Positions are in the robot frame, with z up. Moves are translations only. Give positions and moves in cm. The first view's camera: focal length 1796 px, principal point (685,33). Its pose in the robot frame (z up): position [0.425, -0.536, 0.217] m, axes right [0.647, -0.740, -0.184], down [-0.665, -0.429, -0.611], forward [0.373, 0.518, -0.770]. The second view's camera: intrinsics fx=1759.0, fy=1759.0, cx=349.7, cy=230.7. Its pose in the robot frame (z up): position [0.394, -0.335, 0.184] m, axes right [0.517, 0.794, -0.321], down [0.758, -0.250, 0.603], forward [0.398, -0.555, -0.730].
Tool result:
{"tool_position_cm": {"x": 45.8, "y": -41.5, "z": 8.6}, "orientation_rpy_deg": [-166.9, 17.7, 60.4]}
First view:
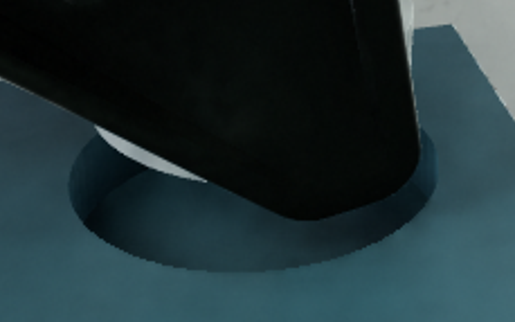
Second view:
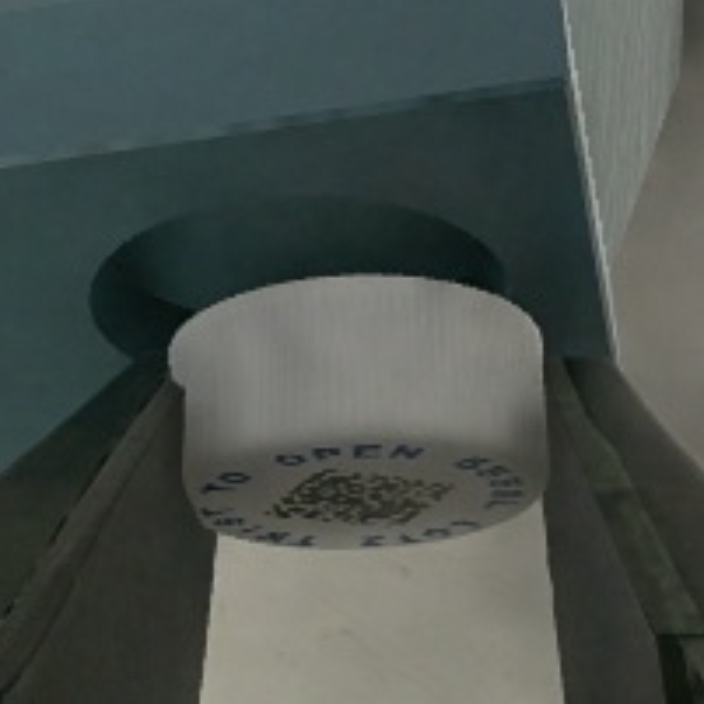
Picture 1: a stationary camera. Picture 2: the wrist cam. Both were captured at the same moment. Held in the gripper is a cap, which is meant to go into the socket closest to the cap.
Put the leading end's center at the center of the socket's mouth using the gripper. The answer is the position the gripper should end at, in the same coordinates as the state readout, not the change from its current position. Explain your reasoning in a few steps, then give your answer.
Now at {"x": 45.8, "y": -41.5, "z": 8.6}
Move by {"x": -0.4, "y": -0.4, "z": -0.3}
x: 45.8 - 0.4 = 45.4
y: -41.5 - 0.4 = -41.9
z: 8.6 - 0.3 = 8.3
So: {"x": 45.4, "y": -41.9, "z": 8.3}
